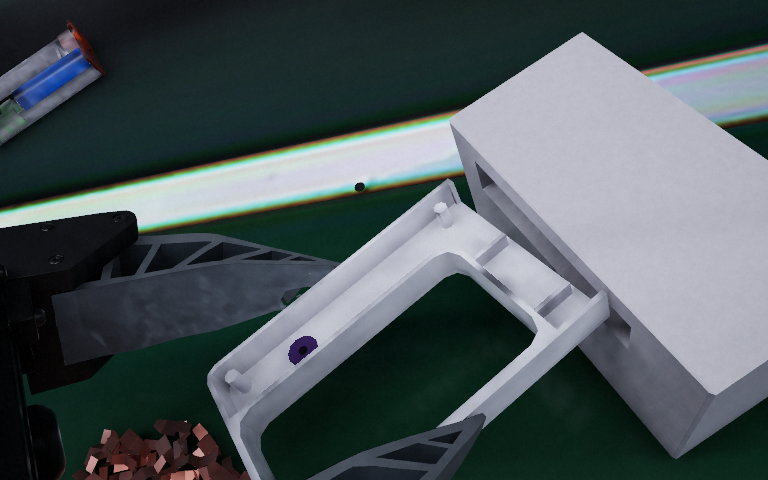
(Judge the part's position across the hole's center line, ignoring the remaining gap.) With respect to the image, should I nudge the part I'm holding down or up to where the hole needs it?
down
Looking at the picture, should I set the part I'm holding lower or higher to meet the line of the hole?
lower
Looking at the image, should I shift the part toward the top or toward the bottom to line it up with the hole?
Shift it toward the bottom of the image.
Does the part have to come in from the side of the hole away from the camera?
No
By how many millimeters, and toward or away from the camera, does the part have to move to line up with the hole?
1.8 mm away from the camera.
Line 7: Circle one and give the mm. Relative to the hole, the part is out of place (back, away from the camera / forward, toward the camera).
Forward, toward the camera, 1.8 mm
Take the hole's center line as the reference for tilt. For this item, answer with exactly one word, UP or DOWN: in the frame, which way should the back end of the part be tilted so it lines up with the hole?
UP
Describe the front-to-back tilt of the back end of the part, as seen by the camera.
Leaning toward the camera
